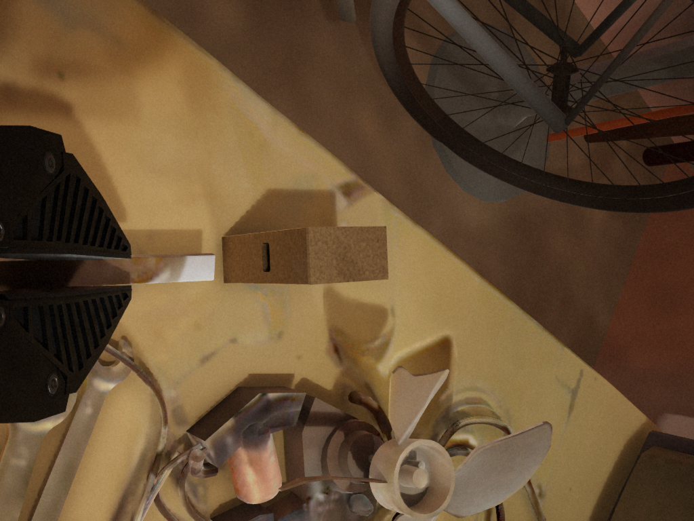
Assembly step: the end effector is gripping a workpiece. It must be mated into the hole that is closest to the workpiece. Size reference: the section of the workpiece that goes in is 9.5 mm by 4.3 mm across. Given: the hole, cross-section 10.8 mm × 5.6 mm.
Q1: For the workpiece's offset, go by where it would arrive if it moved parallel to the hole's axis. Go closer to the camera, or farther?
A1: Closer.
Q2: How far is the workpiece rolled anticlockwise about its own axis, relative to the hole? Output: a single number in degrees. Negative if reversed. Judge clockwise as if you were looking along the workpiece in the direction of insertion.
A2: -11
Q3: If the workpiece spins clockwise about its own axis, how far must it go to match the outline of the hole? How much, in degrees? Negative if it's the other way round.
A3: -11
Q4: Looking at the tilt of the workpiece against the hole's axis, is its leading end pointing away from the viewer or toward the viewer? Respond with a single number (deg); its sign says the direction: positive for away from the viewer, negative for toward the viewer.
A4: -1
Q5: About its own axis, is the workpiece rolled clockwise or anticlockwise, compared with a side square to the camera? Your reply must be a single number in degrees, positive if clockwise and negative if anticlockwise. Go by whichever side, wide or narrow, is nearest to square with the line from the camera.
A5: 11
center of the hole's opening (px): (266, 257)
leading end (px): (212, 266)
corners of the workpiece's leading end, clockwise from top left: (210, 252), (215, 254), (214, 280), (209, 278)
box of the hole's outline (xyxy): [261, 242, 270, 272]
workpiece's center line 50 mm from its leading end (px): (62, 272)
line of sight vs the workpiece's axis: 66 degrees
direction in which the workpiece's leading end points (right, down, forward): [0.81, -0.03, 0.58]
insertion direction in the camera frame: [0.81, -0.04, 0.59]
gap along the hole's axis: 20.2 mm
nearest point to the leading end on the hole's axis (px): (215, 259)
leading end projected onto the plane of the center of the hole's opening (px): (262, 264)
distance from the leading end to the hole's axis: 3.9 mm
